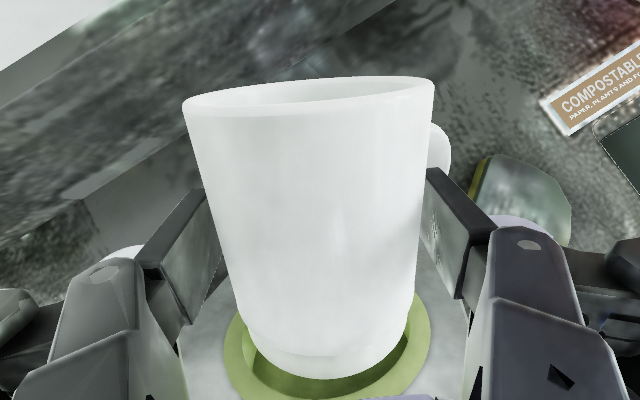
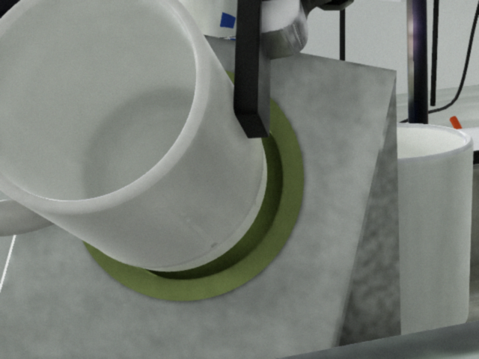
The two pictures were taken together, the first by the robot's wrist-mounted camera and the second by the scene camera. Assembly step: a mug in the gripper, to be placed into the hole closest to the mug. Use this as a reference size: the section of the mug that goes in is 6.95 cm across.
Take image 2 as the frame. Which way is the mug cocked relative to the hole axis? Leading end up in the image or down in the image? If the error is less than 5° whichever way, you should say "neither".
Down
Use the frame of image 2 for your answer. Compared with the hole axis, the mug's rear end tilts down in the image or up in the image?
Up
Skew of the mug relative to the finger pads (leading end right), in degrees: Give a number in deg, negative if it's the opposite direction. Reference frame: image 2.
0.6
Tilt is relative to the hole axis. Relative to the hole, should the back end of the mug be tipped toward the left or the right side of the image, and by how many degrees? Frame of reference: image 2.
Toward the right side, 3.8 degrees
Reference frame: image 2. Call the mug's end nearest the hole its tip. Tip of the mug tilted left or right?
Right
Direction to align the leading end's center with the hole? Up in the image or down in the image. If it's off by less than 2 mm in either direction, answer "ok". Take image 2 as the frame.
ok
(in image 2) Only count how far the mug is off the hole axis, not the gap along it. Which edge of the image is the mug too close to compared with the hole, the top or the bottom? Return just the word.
bottom
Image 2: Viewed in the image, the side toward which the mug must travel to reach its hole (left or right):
Right
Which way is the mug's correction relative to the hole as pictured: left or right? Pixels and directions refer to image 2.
Right
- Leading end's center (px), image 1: (326, 302)
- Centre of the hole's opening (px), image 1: (324, 316)
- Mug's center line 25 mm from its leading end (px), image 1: (322, 256)
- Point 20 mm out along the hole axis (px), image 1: (318, 278)
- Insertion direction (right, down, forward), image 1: [0.14, 0.93, 0.34]
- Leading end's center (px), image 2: (175, 179)
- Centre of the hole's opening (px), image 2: (184, 180)
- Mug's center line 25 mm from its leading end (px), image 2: (153, 157)
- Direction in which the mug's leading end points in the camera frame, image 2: [0.22, 0.29, 0.93]
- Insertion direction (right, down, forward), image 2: [0.16, 0.17, 0.97]
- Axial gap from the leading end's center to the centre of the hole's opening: 6.5 mm
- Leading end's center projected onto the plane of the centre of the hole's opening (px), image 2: (179, 182)
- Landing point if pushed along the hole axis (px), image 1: (328, 314)
